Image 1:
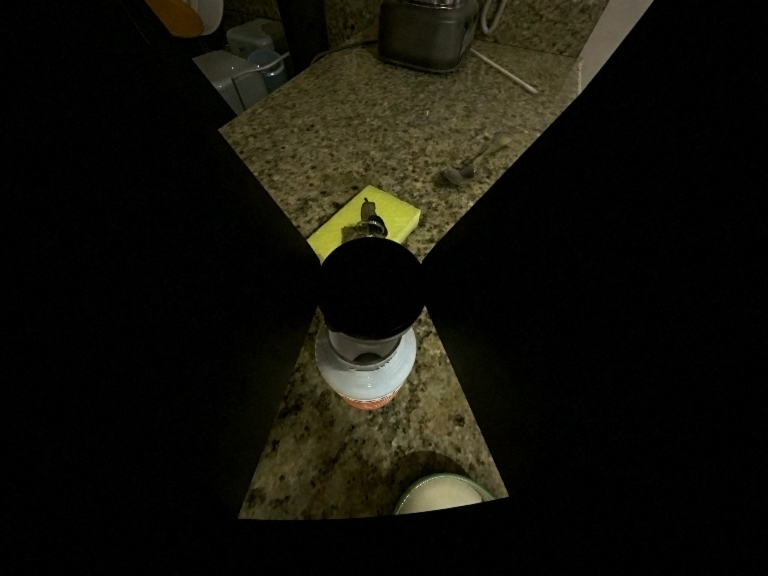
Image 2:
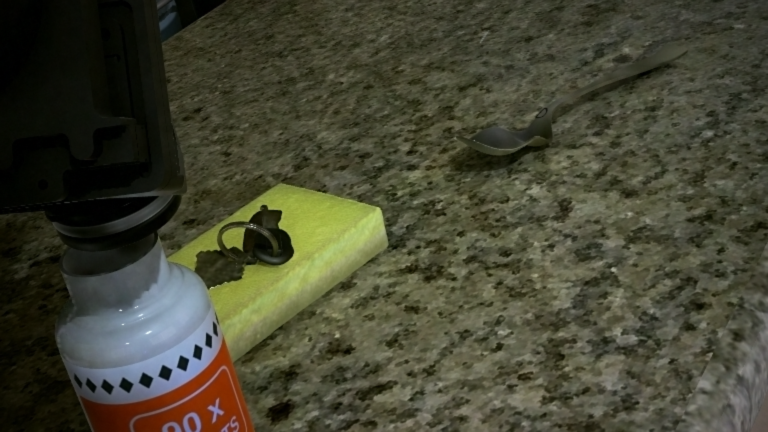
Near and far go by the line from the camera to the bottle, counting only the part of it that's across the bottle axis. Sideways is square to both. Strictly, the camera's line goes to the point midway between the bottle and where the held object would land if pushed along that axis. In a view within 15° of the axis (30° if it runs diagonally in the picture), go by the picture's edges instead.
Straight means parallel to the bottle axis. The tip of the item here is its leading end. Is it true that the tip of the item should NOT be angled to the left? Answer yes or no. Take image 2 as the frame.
no

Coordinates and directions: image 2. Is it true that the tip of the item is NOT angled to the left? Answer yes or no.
yes

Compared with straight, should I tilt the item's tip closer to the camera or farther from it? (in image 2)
Closer to the camera.

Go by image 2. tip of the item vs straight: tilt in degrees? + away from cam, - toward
+5.9°

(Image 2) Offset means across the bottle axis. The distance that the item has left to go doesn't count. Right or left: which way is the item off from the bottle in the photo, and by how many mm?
Right, 7.2 mm

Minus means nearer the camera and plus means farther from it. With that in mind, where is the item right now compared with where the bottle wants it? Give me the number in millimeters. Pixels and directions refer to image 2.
+8.0 mm

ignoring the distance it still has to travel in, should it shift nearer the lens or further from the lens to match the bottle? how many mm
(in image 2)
nearer the lens, 8.0 mm
